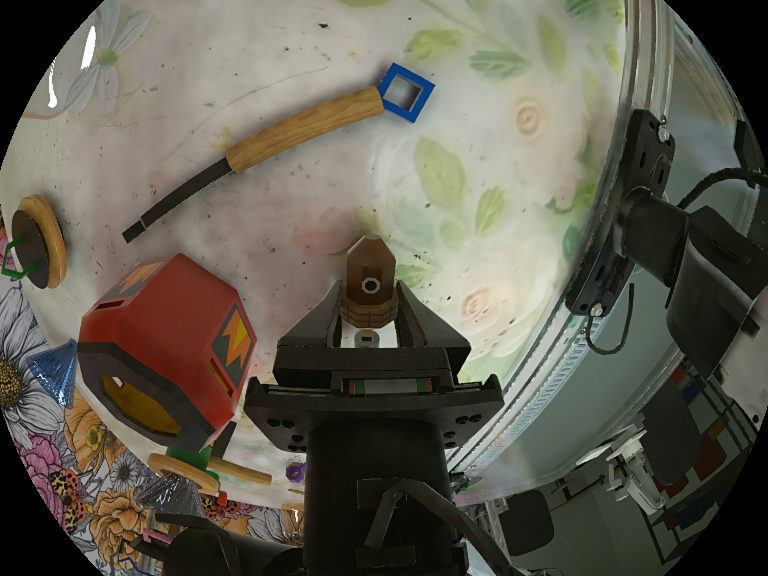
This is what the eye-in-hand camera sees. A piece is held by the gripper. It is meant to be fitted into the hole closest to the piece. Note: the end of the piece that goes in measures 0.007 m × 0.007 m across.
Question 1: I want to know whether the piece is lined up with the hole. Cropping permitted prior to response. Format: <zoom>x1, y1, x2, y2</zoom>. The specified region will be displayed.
<zoom>320, 300, 420, 400</zoom>
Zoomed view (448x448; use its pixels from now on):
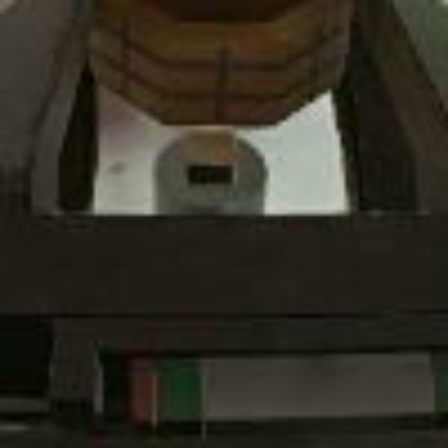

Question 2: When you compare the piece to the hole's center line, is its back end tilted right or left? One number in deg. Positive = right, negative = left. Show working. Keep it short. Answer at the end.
Leading end at [210, 150]
20 mm back along its center line: [216, 44]
If it were straight, that would be at [214, 47]
The difference has a component of 1.4 px right
At about 6.89 px/mm, that's 1.4 / 6.89 = 0.2 mm
Its back end leans asin(0.2 / 20) = 1° that way, so its leading end points left
Answer: 1

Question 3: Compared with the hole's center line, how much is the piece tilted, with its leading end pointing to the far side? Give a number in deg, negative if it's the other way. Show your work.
If it were straight, the piece would be seen about 49° from end-on
It's seen about 51° from end-on
Its back end leans 51 - 49 = 2° to the far side, so its leading end points to the near side
Answer: -2

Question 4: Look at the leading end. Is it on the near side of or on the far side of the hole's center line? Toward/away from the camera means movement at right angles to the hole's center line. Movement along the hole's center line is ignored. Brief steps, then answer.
Leading end at [210, 150], hole at [210, 168]
Gap along the axis ≈ 8.8 mm
Pushed straight in, it lands at [209, 191]
Its miss has a component of 23.1 px to the near side
Scale that way ≈ 4.19 px/mm
Offset = 23.1 / 4.19 = 5.5 mm
Answer: near side
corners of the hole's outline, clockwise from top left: [185, 152], [233, 152], [236, 185], [187, 185]
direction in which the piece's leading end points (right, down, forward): [-0.07, 0.87, 0.49]
